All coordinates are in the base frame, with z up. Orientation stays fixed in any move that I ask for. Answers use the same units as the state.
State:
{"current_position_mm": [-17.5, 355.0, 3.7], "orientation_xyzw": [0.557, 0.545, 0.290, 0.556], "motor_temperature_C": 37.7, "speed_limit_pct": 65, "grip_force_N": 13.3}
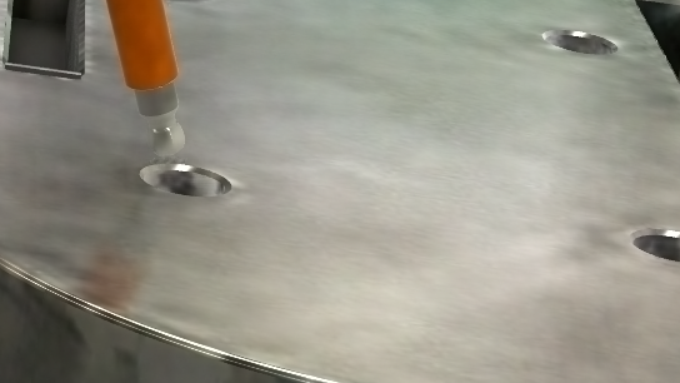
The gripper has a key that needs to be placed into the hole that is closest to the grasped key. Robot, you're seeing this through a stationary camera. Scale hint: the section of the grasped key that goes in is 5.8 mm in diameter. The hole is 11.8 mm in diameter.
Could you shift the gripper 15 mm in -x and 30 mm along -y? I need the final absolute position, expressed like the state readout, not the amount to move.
[-32.5, 325.0, 3.7]

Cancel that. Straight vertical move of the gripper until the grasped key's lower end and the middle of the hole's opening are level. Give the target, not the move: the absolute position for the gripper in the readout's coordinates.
[-17.5, 355.0, 0.8]
